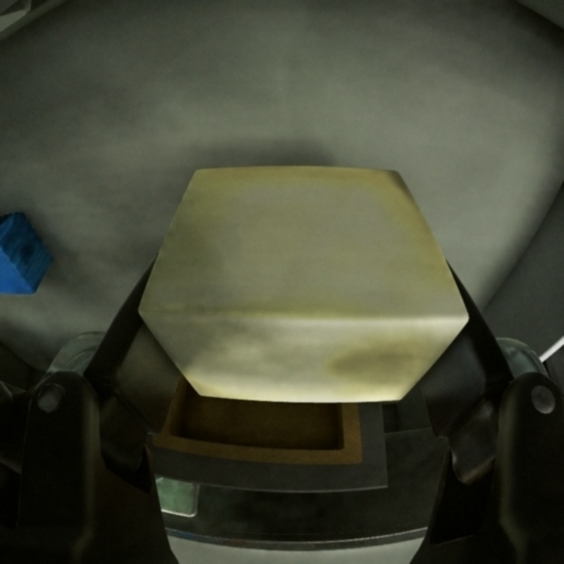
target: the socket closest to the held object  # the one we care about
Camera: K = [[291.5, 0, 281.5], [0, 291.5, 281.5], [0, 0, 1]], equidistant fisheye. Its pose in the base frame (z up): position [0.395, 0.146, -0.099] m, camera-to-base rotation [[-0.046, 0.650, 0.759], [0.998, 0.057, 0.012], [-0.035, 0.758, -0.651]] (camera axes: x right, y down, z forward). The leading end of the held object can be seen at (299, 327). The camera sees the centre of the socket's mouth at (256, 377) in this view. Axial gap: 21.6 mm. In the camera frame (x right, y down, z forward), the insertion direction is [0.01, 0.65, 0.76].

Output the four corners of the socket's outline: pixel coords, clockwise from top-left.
(191, 315), (336, 319), (344, 449), (165, 437)
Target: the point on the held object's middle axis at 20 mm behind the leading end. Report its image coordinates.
(301, 283)
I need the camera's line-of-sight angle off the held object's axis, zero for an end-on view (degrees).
31°
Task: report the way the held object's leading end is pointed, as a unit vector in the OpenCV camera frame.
[0.02, 0.64, 0.77]
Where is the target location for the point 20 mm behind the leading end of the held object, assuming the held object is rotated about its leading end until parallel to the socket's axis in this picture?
(302, 282)
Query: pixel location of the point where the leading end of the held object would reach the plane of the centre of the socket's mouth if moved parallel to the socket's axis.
(296, 359)
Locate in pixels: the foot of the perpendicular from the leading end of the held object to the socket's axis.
(250, 348)
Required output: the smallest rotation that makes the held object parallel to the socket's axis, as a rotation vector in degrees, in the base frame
[0, -1, -1]
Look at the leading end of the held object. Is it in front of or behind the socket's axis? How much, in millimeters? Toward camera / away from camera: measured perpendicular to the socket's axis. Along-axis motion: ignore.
Behind, 5.8 mm
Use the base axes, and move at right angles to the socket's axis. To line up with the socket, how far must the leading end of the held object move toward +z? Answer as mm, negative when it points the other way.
7.3
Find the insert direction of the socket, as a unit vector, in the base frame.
[1.00, 0.06, 0.00]
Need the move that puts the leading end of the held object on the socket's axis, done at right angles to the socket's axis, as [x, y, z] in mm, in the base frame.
[0.8, -13.5, 7.3]
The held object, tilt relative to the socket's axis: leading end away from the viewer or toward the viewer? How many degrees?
Away, 1°
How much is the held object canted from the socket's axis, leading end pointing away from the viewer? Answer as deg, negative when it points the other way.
1
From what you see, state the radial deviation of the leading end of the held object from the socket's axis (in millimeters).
15.3 mm
